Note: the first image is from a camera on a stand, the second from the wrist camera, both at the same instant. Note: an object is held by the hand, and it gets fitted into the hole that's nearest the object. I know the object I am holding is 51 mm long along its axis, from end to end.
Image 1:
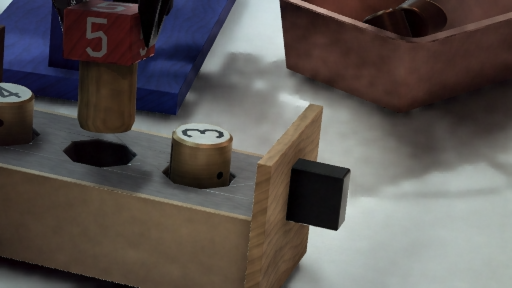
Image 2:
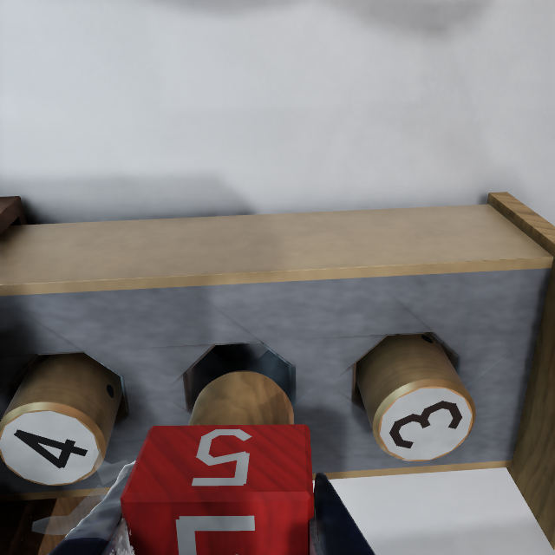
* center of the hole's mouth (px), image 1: (99, 153)
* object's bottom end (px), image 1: (105, 128)
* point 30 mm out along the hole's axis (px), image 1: (104, 85)
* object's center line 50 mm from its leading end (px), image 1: (110, 9)
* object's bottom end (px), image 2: (244, 409)
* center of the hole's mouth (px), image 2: (240, 390)
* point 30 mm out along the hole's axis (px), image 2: (241, 475)
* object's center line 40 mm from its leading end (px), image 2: (227, 526)
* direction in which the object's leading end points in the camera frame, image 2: [0.02, -0.30, 0.95]
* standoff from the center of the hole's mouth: 11 mm
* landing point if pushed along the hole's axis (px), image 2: (243, 383)
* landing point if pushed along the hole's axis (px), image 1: (104, 151)
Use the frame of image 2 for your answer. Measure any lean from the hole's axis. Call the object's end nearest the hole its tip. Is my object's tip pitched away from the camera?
Yes.
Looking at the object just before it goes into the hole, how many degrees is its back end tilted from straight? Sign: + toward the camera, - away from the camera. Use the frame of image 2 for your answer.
+8°
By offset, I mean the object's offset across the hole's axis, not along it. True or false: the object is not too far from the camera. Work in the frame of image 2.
True
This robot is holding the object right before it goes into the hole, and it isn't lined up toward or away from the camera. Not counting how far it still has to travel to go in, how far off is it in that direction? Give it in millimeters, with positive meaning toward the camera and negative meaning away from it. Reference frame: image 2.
+2 mm
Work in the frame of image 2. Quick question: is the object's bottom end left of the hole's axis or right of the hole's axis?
right
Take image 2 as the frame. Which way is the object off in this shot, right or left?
It's off to the right.
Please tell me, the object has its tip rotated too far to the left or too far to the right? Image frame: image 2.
Too far to the right.
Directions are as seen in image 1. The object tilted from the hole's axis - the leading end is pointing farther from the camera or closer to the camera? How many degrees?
closer, 10°
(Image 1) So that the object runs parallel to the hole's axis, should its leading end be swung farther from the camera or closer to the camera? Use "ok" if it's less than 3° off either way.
farther
